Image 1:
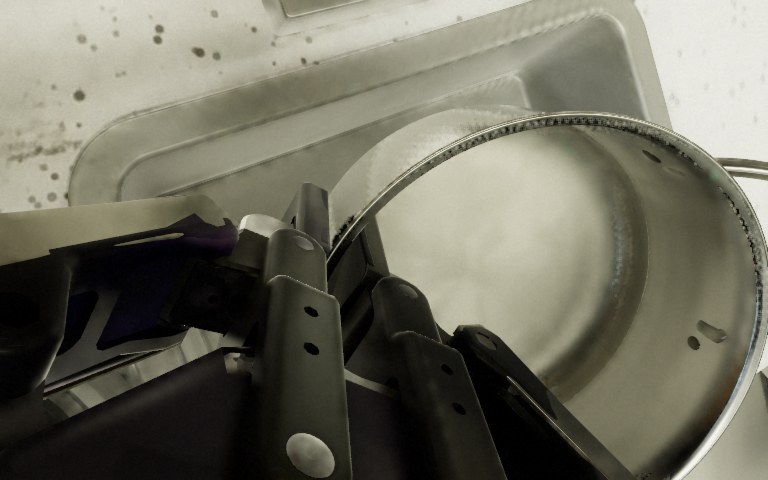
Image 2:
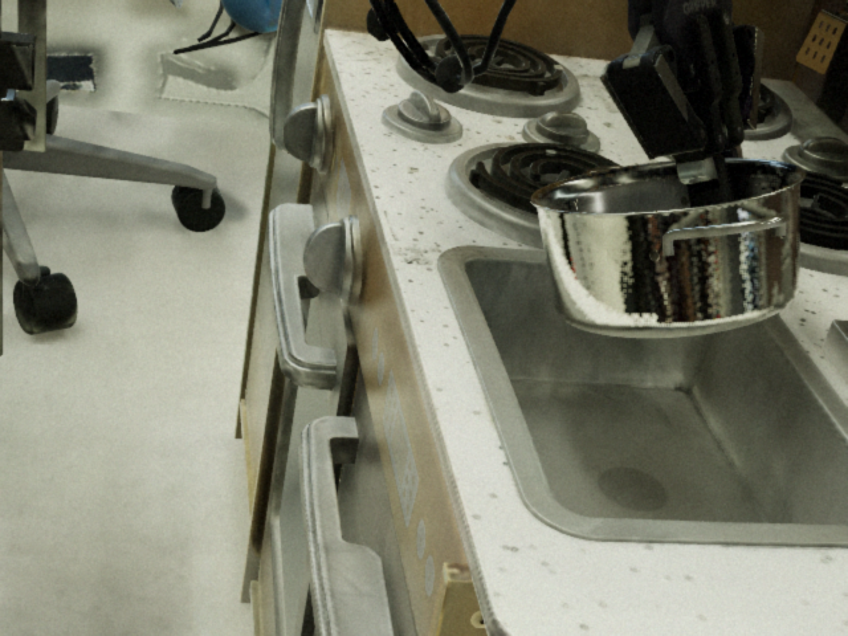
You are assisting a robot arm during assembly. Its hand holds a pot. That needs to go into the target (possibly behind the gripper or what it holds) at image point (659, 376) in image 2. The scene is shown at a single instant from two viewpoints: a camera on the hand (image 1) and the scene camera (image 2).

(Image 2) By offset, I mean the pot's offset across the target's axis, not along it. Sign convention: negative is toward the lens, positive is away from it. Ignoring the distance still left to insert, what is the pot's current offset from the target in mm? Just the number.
17.5

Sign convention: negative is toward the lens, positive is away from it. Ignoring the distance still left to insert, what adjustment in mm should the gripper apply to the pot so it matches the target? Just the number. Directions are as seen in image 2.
-17.5
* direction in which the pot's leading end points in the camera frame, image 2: [0.12, 0.96, 0.25]
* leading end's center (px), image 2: [675, 309]

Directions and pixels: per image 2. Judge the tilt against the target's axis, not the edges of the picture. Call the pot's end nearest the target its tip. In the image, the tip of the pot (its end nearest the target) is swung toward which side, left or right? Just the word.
right

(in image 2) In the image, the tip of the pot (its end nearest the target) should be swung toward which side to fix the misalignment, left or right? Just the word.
left
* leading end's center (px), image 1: [467, 272]
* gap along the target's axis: 28.8 mm
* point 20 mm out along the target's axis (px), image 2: [669, 341]
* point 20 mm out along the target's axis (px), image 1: [496, 268]
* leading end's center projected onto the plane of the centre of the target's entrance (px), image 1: [430, 267]
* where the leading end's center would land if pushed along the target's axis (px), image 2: [661, 359]
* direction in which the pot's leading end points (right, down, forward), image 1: [-0.19, -0.34, 0.92]
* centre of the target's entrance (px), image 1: [468, 265]
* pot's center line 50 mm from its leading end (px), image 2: [667, 209]
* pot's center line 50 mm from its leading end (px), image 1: [525, 344]
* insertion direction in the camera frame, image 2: [-0.16, 0.86, 0.48]

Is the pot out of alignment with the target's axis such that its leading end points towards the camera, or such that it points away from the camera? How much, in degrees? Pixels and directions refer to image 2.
towards, 10 deg

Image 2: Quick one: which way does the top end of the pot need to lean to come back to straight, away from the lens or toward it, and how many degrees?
Toward the lens, 10°
